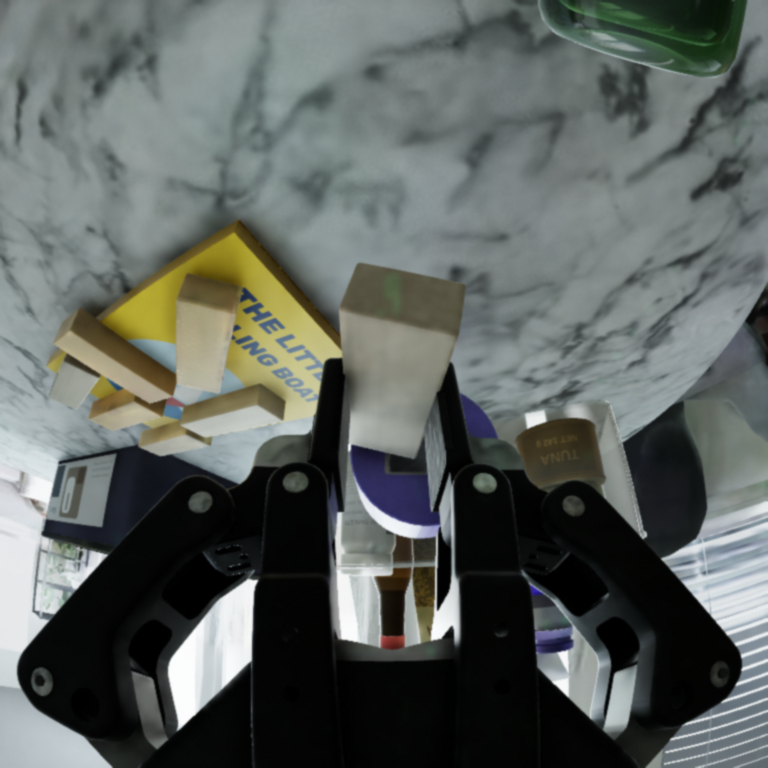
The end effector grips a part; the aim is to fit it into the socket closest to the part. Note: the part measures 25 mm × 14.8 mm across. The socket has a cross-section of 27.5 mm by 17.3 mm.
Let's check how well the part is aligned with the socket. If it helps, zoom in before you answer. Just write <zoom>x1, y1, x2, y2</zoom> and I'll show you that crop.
<zoom>260, 260, 560, 560</zoom>
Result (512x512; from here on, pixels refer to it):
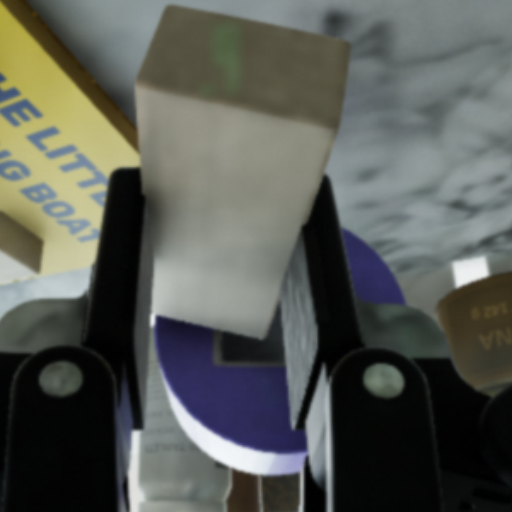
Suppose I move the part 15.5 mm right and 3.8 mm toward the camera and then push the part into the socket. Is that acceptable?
Not yet. Swing the part's back end 3° left, pivoting on its leading end. Turn it 12° counterclockwise, as seen from its back end. Then make that move, and push it straight in.
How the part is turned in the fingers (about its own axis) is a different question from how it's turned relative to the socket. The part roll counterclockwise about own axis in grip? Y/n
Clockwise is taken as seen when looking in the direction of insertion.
No
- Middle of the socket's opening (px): [284, 324]
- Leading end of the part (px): [215, 296]
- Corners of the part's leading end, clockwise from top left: [168, 254], [277, 279], [265, 341], [150, 314]
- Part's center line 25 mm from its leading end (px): [222, 244]
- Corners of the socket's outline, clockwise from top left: [221, 286], [344, 287], [349, 362], [220, 361]
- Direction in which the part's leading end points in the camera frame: [-0.05, 0.50, 0.87]
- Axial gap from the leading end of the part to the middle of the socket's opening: 1.6 mm
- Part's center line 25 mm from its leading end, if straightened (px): [214, 245]
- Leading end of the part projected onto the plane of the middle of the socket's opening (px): [215, 299]
